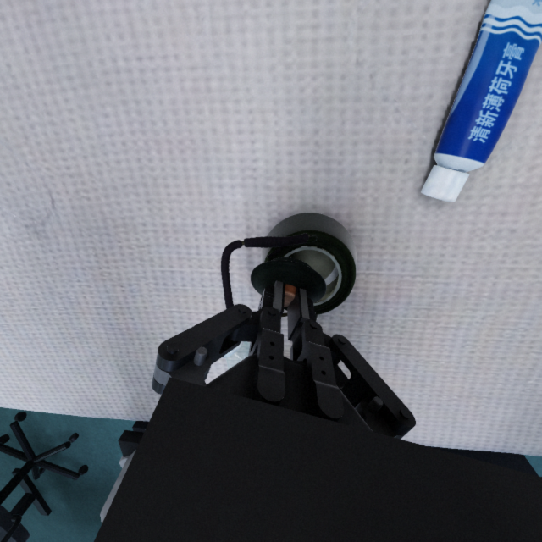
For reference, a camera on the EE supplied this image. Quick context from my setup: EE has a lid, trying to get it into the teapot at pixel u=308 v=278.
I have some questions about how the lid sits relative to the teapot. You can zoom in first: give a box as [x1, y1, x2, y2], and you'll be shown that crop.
[220, 180, 370, 330]
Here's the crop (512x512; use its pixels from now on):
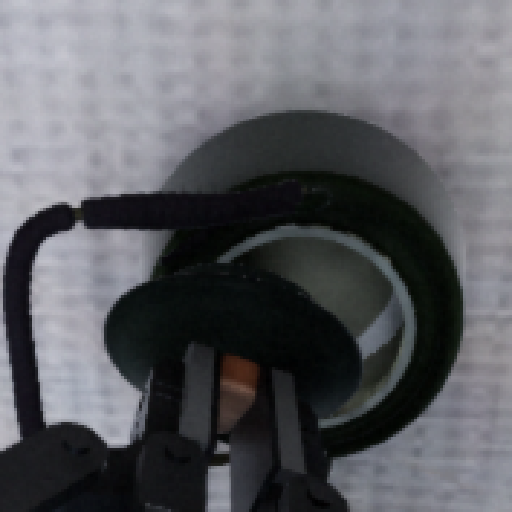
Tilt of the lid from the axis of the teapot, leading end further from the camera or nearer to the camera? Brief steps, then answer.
Leading end at x=238, y=317
20 mm back along its center line: x=224, y=387
If it were straight, that would be at x=233, y=354
The difference has a component of 38.9 px further from the camera
At about 3.91 px/mm, that's 38.9 / 3.91 = 9.9 mm
Its rear end leans asin(9.9 / 20) = 30° that way, so its leading end points nearer to the camera
Answer: nearer
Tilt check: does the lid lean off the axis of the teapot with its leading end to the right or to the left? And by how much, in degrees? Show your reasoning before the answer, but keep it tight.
Leading end at x=238, y=317
20 mm back along its center line: x=224, y=387
If it were straight, that would be at x=233, y=354
The difference has a component of 8.5 px to the left
At about 4.42 px/mm, that's 8.5 / 4.42 = 1.9 mm
Its rear end leans asin(1.9 / 20) = 5° that way, so its leading end points to the right
Answer: 5° right
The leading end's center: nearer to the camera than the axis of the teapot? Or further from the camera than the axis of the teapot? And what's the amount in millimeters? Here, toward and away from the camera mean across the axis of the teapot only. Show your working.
Leading end at x=238, y=317, teapot at x=300, y=333
Gap along the axis ≈ 17.2 mm
Pushed straight in, it lands at x=241, y=290
Its miss has a component of 40.6 px nearer to the camera
Scale that way ≈ 3.5 px/mm
Offset = 40.6 / 3.5 = 11.6 mm
Answer: 11.6 mm nearer
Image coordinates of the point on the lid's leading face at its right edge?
x=325, y=329
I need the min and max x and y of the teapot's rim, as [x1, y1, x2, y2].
[198, 236, 405, 422]
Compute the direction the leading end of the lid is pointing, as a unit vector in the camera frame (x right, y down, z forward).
[0.20, -0.80, 0.57]
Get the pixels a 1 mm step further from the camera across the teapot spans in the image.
3.4
